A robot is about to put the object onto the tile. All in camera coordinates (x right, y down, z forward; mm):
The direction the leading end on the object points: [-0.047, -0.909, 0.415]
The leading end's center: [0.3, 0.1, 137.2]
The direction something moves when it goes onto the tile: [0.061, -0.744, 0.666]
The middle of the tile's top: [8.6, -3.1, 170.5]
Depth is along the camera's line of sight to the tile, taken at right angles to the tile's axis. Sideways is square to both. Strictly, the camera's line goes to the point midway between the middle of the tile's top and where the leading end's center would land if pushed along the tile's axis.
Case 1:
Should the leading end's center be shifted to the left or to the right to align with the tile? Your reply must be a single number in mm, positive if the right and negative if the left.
+7
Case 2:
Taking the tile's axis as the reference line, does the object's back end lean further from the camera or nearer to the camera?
Further
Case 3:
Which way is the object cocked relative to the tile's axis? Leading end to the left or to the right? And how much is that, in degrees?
Left, 6°
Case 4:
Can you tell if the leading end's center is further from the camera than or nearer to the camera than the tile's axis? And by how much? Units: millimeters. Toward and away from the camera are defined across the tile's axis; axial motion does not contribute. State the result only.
Nearer, 23 mm
